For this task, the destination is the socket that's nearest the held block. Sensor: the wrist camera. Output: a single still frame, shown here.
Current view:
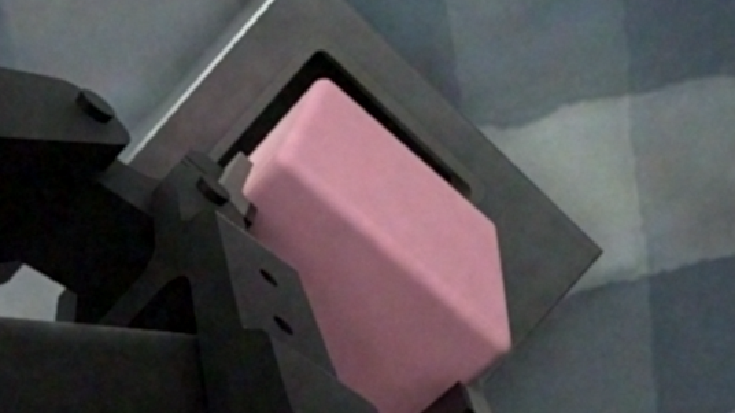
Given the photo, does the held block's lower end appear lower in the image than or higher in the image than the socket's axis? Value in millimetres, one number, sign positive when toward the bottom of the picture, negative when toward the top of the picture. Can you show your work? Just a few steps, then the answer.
Leading end at (337, 229), socket at (326, 204)
Gap along the axis ≈ 11.2 mm
Pushed straight in, it lands at (326, 216)
Its miss has a component of 11.4 px toward the bottom of the picture
Scale that way ≈ 4.27 px/mm
Offset = 11.4 / 4.27 = 2.7 mm
Final answer: 2.7
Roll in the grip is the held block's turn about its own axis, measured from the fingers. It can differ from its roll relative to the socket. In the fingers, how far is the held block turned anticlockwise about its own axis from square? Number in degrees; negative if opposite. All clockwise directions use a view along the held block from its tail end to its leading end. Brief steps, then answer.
Across its leading end, its midline runs from (249, 156) to (420, 299)
Square in the fingers, that would run from (251, 155) to (419, 300)
So it's rolled about 1° anticlockwise
Final answer: 1
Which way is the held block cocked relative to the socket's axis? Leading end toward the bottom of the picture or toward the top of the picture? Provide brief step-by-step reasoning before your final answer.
Leading end at (337, 229)
30 mm back along its center line: (317, 296)
If it were straight, that would be at (372, 273)
The difference has a component of 22.2 px toward the bottom of the picture
At about 5.21 px/mm, that's 22.2 / 5.21 = 4.3 mm
Its tail end leans asin(4.3 / 30) = 8° that way, so its leading end points toward the top of the picture
Final answer: up
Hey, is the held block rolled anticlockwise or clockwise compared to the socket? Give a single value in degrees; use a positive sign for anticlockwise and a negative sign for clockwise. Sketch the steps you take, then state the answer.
Across its leading end, its midline runs from (249, 156) to (420, 299)
Matched to the socket, that would run from (253, 152) to (417, 302)
So it's rolled about 3° anticlockwise
Final answer: 3
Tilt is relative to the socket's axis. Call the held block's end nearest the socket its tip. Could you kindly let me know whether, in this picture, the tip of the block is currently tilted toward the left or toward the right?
The tip is tilted toward the right.
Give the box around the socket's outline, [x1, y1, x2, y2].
[165, 45, 475, 352]
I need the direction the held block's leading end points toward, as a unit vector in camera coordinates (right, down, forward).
[0.10, -0.35, 0.93]
